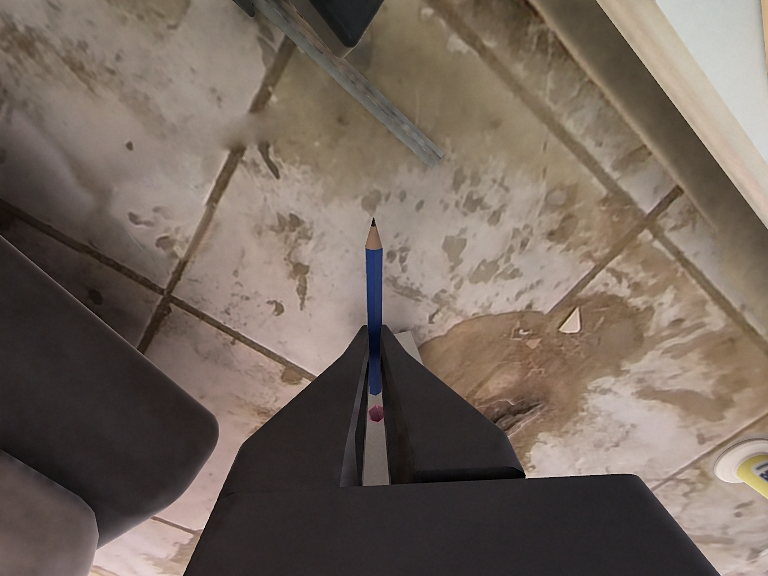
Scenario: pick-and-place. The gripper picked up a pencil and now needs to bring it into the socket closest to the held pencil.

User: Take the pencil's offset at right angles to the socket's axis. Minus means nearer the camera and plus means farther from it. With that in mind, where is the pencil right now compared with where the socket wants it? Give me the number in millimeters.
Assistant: -7.8 mm
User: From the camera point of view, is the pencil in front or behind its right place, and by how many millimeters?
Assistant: In front, 7.8 mm
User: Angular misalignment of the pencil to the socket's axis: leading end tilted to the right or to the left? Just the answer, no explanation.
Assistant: left
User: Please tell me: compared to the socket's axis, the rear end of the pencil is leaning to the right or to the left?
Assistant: right
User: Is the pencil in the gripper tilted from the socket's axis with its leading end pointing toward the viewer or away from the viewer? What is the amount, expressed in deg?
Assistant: 0°
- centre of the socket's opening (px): [376, 413]
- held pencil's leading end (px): [375, 390]
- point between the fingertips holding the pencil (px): [374, 334]
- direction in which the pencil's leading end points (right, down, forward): [-0.01, 0.87, 0.50]
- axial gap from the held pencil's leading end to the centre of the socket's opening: 0.0352 m
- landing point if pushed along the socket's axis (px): [384, 422]
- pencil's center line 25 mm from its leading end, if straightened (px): [366, 360]
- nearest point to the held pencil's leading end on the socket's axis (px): [366, 380]
